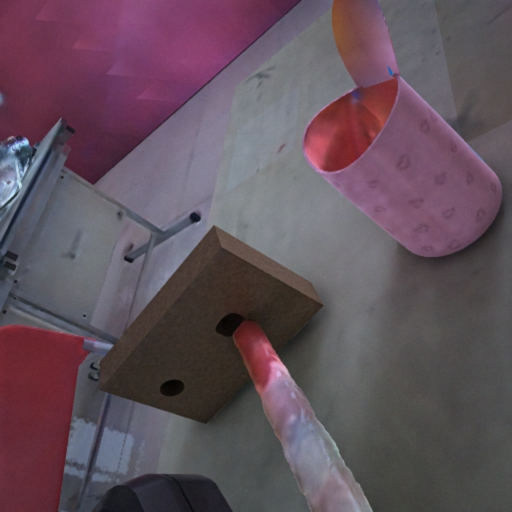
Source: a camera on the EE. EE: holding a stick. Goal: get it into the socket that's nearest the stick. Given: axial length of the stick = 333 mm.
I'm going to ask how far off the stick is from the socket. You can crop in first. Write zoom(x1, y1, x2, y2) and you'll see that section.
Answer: zoom(180, 270, 350, 440)
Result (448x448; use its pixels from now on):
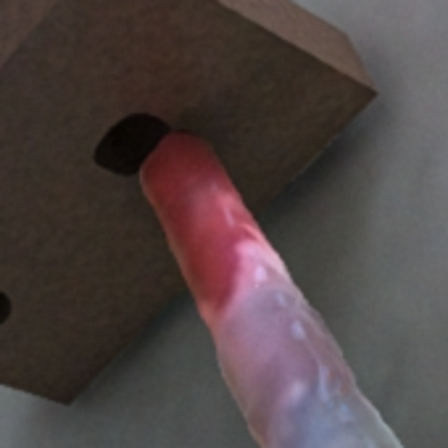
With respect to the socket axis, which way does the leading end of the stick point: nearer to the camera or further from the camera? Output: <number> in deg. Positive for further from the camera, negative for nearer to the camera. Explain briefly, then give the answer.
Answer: Leading end at [176, 164]
50 mm back along its center line: [236, 278]
If it were straight, that would be at [228, 319]
The difference has a component of 31.9 px nearer to the camera
At about 2.97 px/mm, that's 31.9 / 2.97 = 10.7 mm
Its back end leans asin(10.7 / 50) = 12° that way, so its leading end points further from the camera
Final answer: 12
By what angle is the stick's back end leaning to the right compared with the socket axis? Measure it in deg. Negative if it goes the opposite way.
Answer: 5
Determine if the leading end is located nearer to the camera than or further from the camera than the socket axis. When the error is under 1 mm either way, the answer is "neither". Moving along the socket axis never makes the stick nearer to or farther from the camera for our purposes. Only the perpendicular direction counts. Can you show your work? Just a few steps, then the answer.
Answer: Leading end at [176, 164], socket at [133, 145]
Gap along the axis ≈ 3.6 mm
Pushed straight in, it lands at [173, 154]
Its miss has a component of 21.2 px further from the camera
Scale that way ≈ 2.89 px/mm
Offset = 21.2 / 2.89 = 7.3 mm
Final answer: Further
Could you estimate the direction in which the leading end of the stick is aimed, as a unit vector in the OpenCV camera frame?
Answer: [-0.27, -0.35, 0.90]
